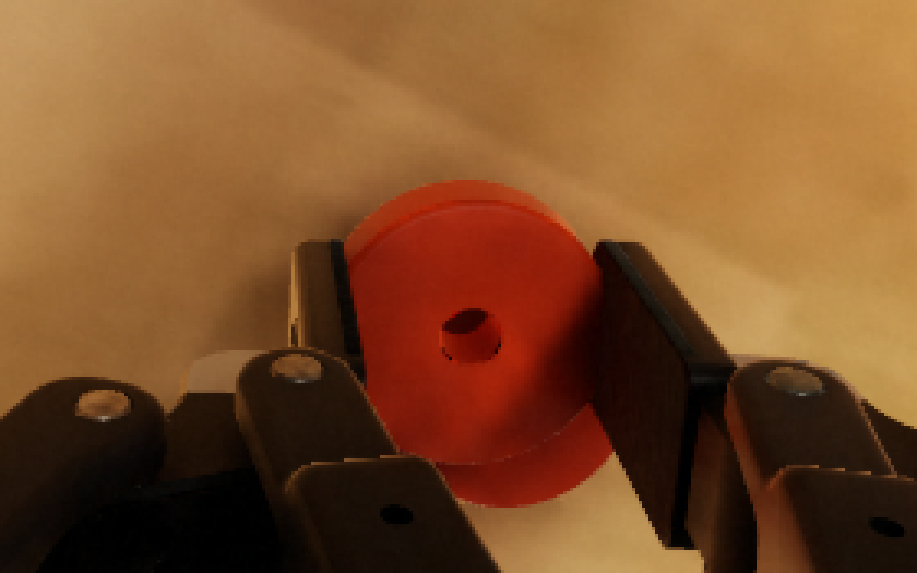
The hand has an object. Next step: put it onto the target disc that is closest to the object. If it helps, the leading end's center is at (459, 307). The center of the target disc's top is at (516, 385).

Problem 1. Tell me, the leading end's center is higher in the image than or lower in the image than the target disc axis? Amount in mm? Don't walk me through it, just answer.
Higher, 13.4 mm
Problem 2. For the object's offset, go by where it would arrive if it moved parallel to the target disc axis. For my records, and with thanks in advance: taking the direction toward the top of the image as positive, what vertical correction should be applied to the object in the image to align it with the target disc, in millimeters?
-13.4 mm
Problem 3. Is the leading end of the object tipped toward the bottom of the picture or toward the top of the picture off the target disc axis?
Up
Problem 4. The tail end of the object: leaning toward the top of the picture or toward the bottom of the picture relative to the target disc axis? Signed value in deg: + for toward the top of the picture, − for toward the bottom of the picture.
-7
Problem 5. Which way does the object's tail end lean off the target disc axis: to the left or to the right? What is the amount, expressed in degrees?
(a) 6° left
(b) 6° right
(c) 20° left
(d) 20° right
a
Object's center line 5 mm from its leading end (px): (465, 323)
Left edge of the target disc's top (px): (386, 391)
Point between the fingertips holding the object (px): (462, 304)
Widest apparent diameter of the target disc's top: 263 px
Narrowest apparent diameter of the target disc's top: 244 px
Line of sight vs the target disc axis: 27°
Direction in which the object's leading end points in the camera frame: [0.00, -0.24, 0.97]
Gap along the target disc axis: 5.4 mm
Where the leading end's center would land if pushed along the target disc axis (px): (448, 296)
